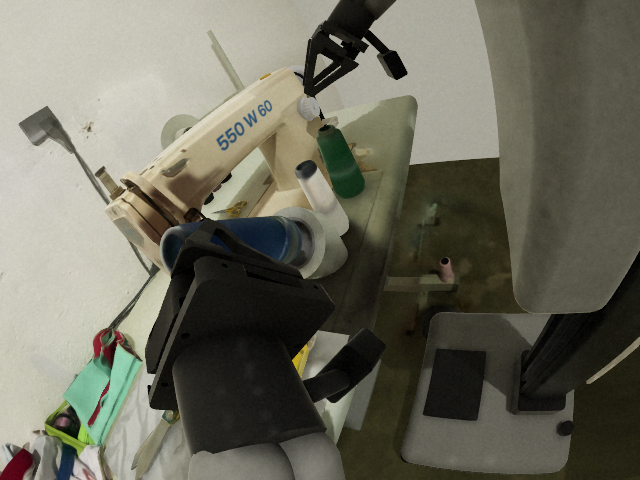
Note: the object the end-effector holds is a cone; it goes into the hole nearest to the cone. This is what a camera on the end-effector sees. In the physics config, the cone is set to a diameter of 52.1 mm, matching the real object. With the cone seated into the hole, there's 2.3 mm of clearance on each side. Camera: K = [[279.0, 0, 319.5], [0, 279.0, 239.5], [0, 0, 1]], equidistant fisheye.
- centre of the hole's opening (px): (290, 243)
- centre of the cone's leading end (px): (283, 240)
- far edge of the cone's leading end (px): (265, 239)
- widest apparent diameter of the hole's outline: 48 px
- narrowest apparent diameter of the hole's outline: 41 px
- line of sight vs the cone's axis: 29.6°
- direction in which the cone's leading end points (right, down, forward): [0.37, -0.05, 0.93]
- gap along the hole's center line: 27.7 mm
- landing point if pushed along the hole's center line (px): (295, 240)
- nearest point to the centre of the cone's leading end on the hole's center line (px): (277, 243)
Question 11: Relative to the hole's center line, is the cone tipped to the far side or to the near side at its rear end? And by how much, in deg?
3.1° to the near side
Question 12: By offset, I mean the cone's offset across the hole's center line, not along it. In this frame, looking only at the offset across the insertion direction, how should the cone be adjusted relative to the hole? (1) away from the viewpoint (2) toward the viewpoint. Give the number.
1
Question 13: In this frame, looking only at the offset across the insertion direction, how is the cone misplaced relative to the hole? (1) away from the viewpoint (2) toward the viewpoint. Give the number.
2
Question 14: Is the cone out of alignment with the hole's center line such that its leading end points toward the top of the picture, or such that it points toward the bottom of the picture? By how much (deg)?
4.0° up
